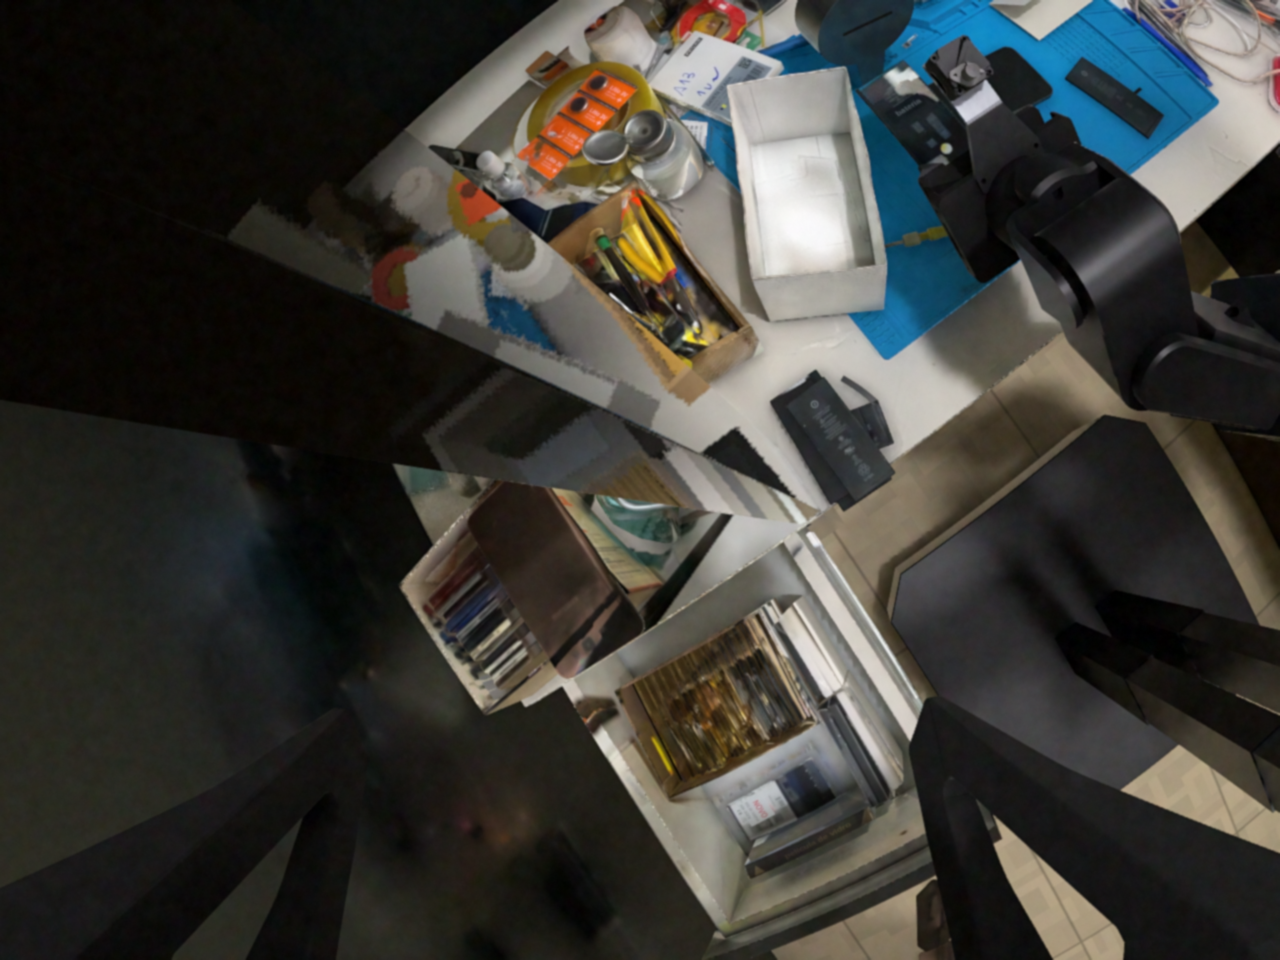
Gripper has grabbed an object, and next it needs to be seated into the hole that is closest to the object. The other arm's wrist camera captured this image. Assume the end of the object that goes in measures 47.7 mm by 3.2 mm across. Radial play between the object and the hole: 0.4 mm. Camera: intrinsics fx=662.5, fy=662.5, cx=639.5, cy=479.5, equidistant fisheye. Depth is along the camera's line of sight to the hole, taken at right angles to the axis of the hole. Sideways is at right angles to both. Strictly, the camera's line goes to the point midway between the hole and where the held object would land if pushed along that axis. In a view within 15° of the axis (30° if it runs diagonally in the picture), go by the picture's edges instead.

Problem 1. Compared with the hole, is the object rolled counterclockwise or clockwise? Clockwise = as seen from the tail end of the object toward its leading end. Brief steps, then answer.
Across its leading end, its midline runs from (855, 89) to (902, 60)
Matched to the hole, that would run from (854, 87) to (903, 63)
So it's rolled about 8° counterclockwise
So: counterclockwise

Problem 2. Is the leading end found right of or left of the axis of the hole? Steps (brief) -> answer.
Leading end at (879, 75), hole at (867, 23)
Gap along the axis ≈ 45.9 mm
Pushed straight in, it lands at (845, 39)
Its miss has a component of 27.3 px left
Scale that way ≈ 1.18 px/mm
Offset = 27.3 / 1.18 = 23.1 mm
So: left

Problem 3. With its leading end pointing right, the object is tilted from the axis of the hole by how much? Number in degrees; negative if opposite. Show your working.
Leading end at (879, 75)
50 mm back along its center line: (919, 119)
If it were straight, that would be at (918, 119)
The difference has a component of 0.5 px right
At about 1.28 px/mm, that's 0.5 / 1.28 = 0.4 mm
Its tail end leans asin(0.4 / 50) = 0° that way
So: 0

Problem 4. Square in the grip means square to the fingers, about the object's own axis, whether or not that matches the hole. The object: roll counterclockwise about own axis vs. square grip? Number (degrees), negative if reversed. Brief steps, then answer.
Across its leading end, its midline runs from (855, 89) to (902, 60)
Square in the fingers, that would run from (855, 90) to (902, 60)
So it's rolled about 1° clockwise
So: -1
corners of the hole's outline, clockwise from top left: (842, 33), (892, 10), (892, 13), (843, 36)
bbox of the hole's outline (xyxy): [842, 10, 892, 36]
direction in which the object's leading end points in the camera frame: [-0.43, -0.87, 0.22]
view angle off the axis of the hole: 55°
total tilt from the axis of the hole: 1°
